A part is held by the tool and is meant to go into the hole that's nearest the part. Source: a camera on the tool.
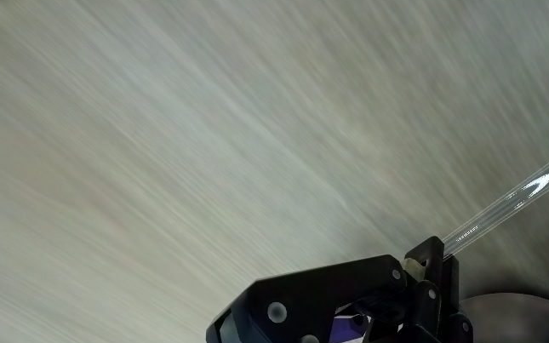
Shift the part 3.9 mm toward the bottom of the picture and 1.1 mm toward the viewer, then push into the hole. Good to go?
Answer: Not yet. Swing the part's tail end 14° toward the bottom of the picture and 4° away from the viewer, pivoting on its leading end. Then make that move, and slide it straight in.
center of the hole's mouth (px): [357, 316]
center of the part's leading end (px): [359, 308]
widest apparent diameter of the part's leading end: 16 px
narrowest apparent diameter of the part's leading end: 9 px
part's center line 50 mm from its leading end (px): [424, 263]
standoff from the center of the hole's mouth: 2.0 mm
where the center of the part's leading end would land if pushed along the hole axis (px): [356, 309]
